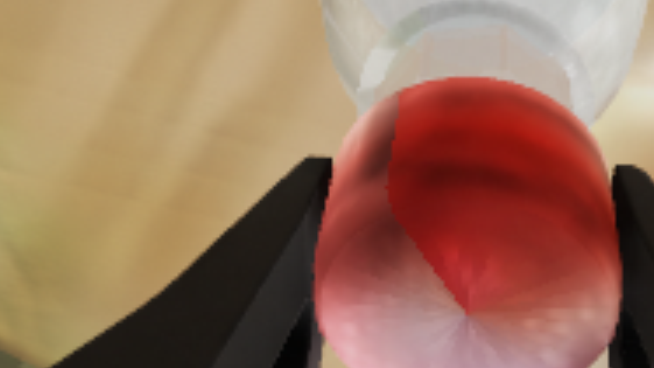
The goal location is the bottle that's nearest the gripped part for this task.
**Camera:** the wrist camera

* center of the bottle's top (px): (471, 169)
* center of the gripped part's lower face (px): (472, 192)
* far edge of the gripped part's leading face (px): (466, 295)
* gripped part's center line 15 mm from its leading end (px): (468, 296)
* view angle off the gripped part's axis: 42°
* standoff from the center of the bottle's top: 5.2 mm
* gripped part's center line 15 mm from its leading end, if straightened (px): (468, 276)
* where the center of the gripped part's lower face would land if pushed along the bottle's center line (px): (473, 167)
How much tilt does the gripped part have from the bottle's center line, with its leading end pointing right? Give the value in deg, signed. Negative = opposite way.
-1
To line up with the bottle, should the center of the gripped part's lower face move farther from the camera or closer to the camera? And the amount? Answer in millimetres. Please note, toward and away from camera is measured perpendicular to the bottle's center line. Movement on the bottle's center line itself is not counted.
farther, 0.2 mm
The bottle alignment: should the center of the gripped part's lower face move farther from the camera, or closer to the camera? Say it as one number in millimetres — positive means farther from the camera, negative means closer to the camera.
0.2
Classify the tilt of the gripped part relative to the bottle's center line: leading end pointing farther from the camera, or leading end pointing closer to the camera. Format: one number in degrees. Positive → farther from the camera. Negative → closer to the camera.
-10
